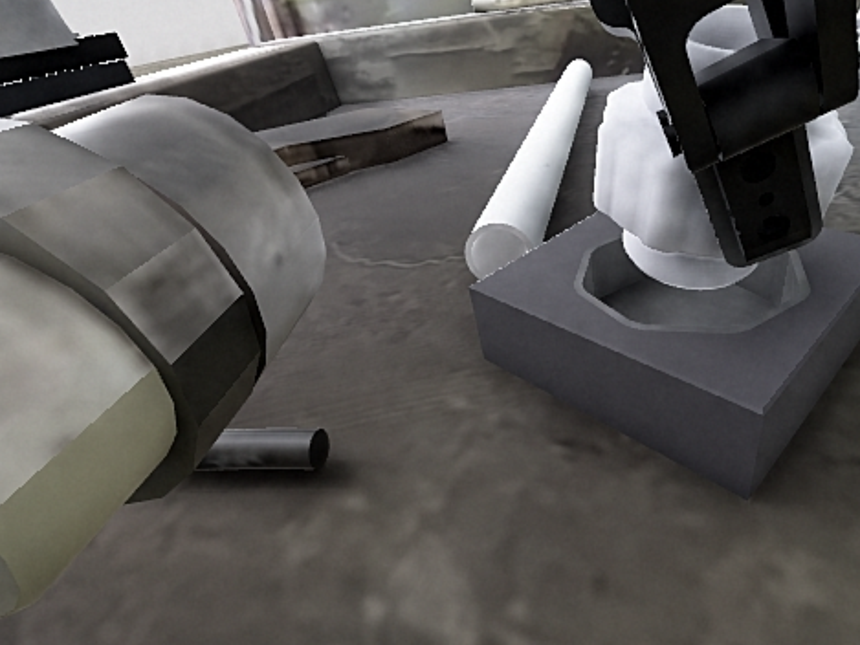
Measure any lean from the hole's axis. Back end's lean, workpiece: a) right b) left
a
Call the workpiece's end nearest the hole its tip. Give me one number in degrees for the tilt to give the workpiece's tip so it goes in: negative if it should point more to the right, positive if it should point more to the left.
-8.4°
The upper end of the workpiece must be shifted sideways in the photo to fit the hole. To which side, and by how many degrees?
Left, 8.4°
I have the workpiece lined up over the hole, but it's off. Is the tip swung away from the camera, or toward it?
Away from the camera.
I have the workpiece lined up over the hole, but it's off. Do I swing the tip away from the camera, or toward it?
Toward the camera.
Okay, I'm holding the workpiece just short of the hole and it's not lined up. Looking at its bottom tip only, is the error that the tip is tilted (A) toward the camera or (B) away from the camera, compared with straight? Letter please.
B
